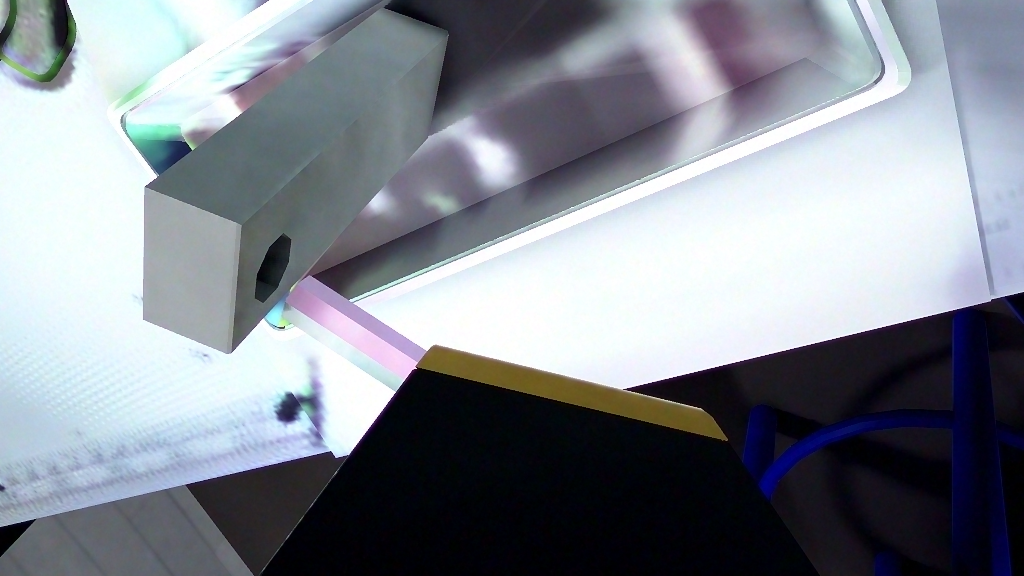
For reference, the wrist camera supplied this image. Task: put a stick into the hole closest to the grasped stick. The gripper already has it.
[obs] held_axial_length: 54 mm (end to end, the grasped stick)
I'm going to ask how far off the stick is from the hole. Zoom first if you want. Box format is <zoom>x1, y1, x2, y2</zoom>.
<zoom>200, 140, 480, 420</zoom>
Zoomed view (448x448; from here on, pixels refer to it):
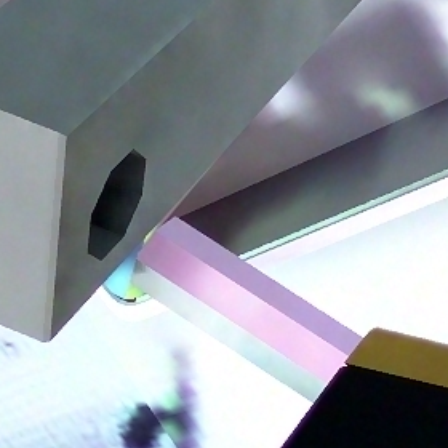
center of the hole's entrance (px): (117, 205)
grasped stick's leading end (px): (157, 252)
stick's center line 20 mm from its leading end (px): (333, 367)
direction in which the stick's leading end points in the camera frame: [-0.84, -0.52, 0.18]
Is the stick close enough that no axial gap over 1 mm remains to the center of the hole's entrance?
no
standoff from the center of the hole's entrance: 4 mm
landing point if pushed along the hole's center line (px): (119, 237)
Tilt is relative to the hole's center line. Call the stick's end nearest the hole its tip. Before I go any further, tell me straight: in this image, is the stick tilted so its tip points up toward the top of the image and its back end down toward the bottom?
Yes
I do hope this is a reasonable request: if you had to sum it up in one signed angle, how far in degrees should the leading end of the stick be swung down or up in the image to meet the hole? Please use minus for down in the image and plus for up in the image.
-11°
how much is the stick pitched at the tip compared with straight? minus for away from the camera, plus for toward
-3°
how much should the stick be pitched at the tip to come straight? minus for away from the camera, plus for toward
+3°
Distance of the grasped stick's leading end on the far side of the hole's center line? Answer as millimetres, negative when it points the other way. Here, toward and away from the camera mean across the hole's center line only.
+4
